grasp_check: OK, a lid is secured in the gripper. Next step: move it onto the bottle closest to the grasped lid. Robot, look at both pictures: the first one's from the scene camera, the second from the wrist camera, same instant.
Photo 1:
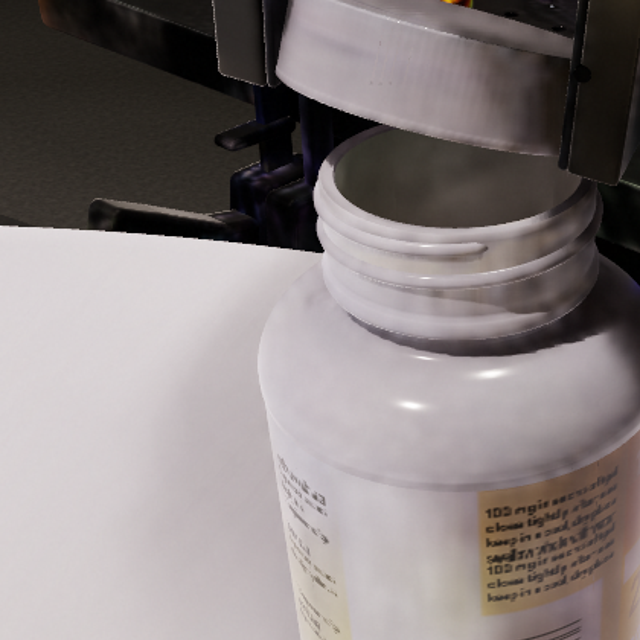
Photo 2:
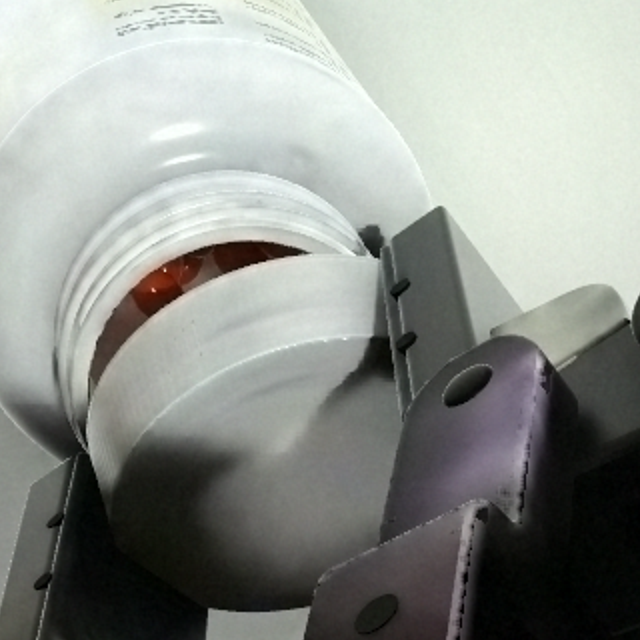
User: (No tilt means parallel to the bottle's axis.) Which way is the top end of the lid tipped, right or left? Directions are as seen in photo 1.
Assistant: It's tipped right.
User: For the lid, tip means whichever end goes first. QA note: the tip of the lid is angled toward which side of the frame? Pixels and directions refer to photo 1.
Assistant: Left
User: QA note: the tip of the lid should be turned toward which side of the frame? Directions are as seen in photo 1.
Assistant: Right
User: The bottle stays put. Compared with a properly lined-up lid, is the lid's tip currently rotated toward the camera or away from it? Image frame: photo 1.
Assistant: The tip is rotated 14° toward the camera.
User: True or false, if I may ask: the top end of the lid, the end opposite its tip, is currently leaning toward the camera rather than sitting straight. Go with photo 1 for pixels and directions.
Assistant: False
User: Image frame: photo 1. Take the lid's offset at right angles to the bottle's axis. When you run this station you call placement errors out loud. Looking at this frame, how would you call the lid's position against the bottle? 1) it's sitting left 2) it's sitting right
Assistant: 1
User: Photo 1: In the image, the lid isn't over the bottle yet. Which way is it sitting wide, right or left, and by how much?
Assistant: Left, 2.3 mm
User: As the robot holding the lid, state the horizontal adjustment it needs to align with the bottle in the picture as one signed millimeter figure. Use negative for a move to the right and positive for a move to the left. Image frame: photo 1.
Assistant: -2.3 mm
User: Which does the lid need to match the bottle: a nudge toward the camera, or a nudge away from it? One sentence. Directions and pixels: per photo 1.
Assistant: It needs a nudge toward the camera.
